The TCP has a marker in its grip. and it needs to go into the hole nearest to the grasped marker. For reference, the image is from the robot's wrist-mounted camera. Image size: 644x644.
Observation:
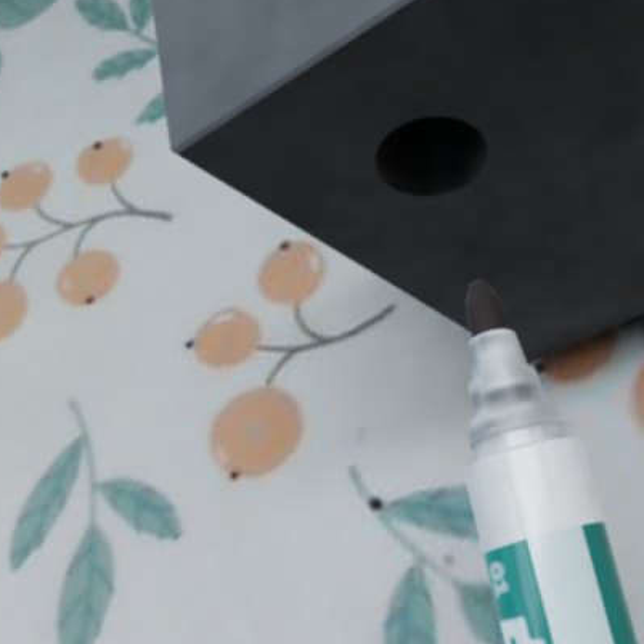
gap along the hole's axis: 27.1 mm
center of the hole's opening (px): (432, 159)

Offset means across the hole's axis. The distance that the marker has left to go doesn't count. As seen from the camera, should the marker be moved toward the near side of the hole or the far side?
far

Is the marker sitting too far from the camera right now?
No
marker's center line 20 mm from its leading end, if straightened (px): (510, 413)
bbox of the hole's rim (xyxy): [375, 116, 487, 196]
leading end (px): (477, 282)

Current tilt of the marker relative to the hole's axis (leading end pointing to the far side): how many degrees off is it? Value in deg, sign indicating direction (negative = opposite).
-5

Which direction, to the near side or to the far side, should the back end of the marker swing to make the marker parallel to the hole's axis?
near side

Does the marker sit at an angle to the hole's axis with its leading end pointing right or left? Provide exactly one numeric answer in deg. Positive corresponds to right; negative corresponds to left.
-1
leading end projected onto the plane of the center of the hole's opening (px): (438, 125)

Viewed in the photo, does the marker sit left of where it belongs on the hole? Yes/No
No
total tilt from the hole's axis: 5°
